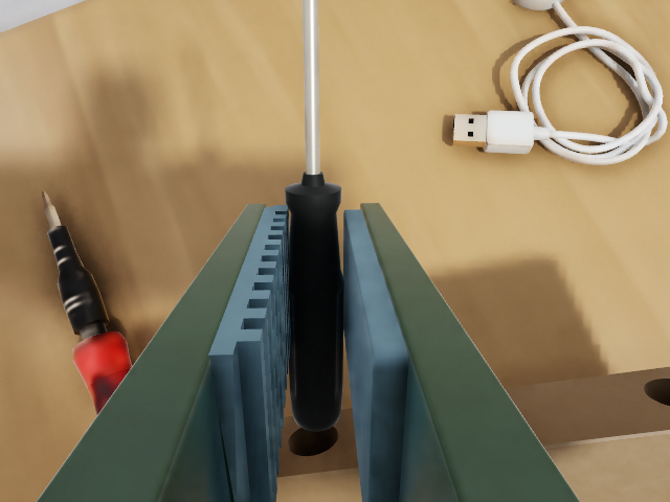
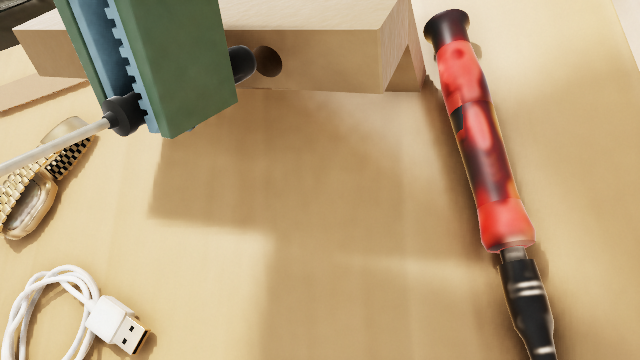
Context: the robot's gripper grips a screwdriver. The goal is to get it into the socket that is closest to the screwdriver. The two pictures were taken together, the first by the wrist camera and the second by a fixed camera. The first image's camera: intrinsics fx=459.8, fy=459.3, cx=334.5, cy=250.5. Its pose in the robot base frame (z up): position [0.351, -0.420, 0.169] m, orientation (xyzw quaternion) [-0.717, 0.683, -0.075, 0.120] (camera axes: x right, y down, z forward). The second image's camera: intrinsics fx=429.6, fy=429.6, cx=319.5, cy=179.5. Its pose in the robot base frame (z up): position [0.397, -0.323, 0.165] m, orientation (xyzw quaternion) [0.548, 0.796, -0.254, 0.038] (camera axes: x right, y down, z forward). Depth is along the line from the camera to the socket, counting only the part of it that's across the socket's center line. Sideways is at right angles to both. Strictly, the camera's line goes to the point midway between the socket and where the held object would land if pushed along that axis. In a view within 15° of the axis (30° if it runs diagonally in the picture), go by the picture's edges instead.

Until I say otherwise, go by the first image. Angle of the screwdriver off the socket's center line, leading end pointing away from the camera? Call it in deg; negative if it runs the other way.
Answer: 10

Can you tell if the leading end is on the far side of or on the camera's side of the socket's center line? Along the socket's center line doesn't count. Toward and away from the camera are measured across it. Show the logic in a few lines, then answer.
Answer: The first image: leading end at (316,418), socket at (312,438)
The second image: leading end at (246,59), socket at (266,61)
Let g be the gap along the axis, d the offset away from the first image's camera, and s the offset to the right in the first image
s ≈ 1.6 mm
In the first image it looks 3.5 mm out along the axis: 0.83 g + 0.56 d - 0.01 s = 3.5
In the second image it looks -4.7 mm across the axis (right is positive): 0.88 d - 0.47 s = -4.7
Solving: g = 7.3 mm, d = -4.5 mm
=> camera's side

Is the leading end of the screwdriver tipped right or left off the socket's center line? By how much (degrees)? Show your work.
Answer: Leading end at (316,418)
50 mm back along its center line: (312,173)
If it were straight, that would be at (267,171)
The difference has a component of 41.1 px right
At about 5.92 px/mm, that's 41.1 / 5.92 = 6.9 mm
Its tail end leans asin(6.9 / 50) = 8° that way, so its leading end points left
=> 8° left
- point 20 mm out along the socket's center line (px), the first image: (295,353)
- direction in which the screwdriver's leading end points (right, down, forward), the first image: [0.00, 0.93, 0.38]
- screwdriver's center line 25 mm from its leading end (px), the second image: (187,86)
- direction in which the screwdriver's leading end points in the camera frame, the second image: [0.51, -0.48, 0.71]
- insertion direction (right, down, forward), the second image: [0.34, -0.63, 0.69]
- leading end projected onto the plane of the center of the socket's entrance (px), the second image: (257,49)
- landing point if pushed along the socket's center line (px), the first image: (323,449)

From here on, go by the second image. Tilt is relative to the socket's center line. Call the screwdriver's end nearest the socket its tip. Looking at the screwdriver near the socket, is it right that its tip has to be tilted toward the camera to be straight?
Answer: No

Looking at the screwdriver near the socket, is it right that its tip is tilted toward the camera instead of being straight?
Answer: Yes
